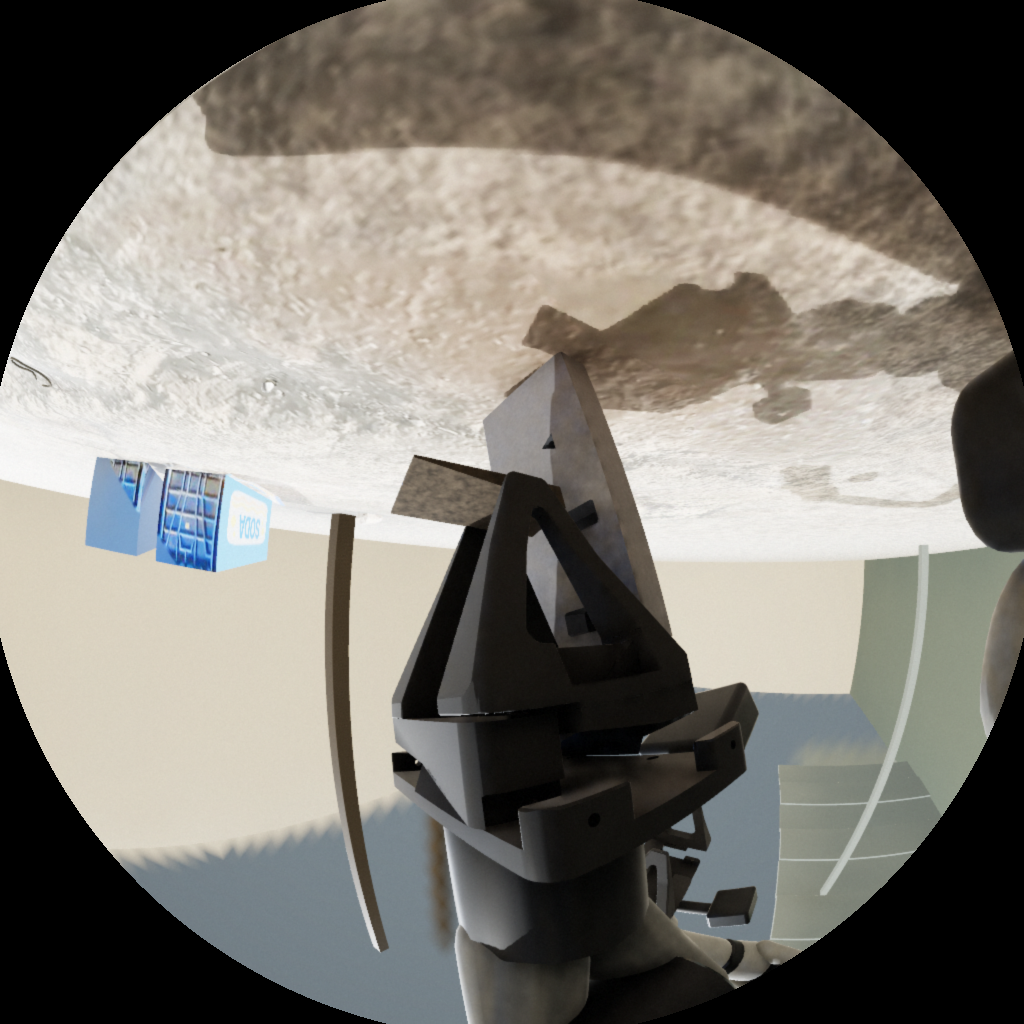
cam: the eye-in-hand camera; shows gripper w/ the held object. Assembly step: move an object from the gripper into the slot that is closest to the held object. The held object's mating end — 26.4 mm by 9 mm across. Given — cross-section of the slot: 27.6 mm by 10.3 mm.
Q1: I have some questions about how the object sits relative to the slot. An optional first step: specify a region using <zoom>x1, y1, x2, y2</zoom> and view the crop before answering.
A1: <zoom>350, 340, 660, 650</zoom>
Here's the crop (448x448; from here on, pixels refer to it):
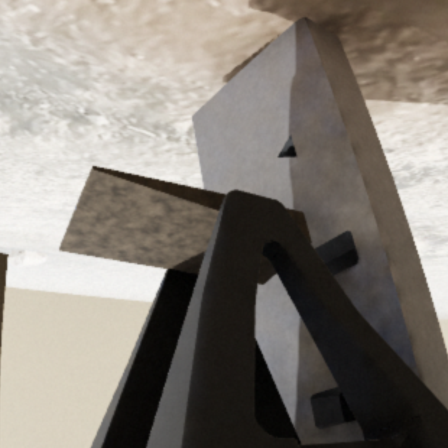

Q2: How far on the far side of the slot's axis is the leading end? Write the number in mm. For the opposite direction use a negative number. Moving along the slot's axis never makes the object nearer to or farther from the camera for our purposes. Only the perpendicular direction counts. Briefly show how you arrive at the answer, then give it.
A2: Leading end at x=283, y=250, slot at x=318, y=265
Gap along the axis ≈ 14.5 mm
Pushed straight in, it lands at x=318, y=256
Its miss has a component of 1.4 px away from the camera
Scale that way ≈ 2.63 px/mm
Offset = 1.4 / 2.63 = 0.5 mm
=> +0.5

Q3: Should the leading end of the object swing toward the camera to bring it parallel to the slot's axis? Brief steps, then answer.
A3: Leading end at x=283, y=250
50 mm back along its center line: x=101, y=217
If it were straight, that would be at x=118, y=219
The difference has a component of 22.4 px away from the camera
At about 1.99 px/mm, that's 22.4 / 1.99 = 11.3 mm
Its back end leans asin(11.3 / 50) = 13° that way, so its leading end points toward the camera
=> no

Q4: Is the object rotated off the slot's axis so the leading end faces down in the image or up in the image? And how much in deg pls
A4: 0°

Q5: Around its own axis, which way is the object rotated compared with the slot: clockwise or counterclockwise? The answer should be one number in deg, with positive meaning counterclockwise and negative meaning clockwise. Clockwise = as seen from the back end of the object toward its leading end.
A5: +4

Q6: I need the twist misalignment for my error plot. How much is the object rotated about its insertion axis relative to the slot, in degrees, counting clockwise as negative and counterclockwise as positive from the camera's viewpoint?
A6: 4°
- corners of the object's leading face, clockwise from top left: x=259, y=257, x=306, y=212, x=312, y=242, x=263, y=285
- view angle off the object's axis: 58°
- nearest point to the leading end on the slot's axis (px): x=283, y=259
